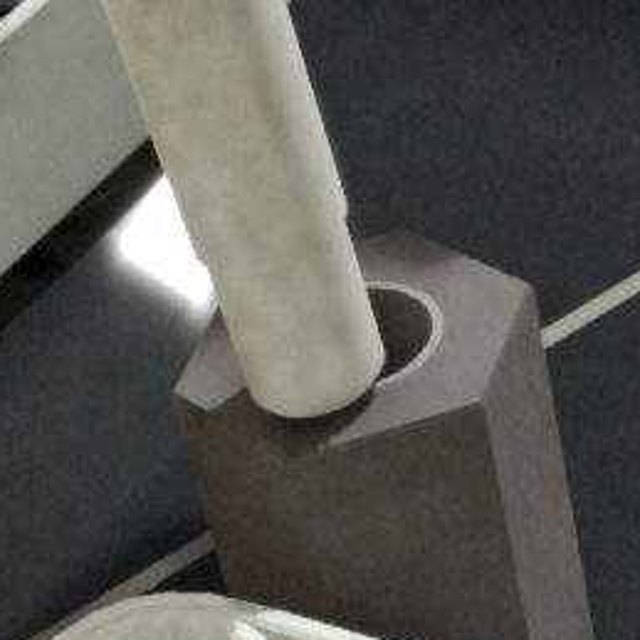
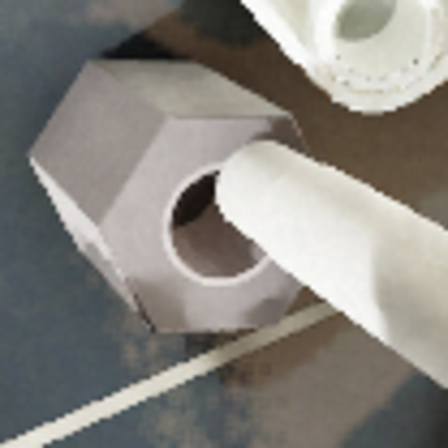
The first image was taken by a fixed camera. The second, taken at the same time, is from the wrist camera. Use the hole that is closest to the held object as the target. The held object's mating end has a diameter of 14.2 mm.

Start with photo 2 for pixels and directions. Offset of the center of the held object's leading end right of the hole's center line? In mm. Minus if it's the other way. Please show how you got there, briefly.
Leading end at (258,184), hole at (224,224)
Gap along the axis ≈ 0.8 mm
Pushed straight in, it lands at (256,183)
Its miss has a component of 32.5 px right
Scale that way ≈ 7.02 px/mm
Offset = 32.5 / 7.02 = 4.6 mm
Answer: 4.6
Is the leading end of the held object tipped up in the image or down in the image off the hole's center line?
Up
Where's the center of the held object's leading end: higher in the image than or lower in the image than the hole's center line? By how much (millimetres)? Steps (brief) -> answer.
Leading end at (258,184), hole at (224,224)
Gap along the axis ≈ 0.8 mm
Pushed straight in, it lands at (256,183)
Its miss has a component of 37.7 px up in the image
Scale that way ≈ 7.02 px/mm
Offset = 37.7 / 7.02 = 5.4 mm
Answer: 5.4 mm higher
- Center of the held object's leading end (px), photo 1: (319,378)
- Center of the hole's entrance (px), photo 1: (350,338)
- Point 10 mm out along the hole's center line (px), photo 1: (330,251)
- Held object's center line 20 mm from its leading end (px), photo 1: (260,202)
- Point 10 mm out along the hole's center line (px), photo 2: (247,242)
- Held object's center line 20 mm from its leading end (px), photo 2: (318,223)
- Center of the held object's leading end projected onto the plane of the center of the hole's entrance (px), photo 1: (320,385)
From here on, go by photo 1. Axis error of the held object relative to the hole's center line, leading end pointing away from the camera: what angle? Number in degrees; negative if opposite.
-1
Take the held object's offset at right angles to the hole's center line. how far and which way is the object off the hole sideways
3.6 mm left
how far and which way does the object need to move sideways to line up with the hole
3.6 mm right
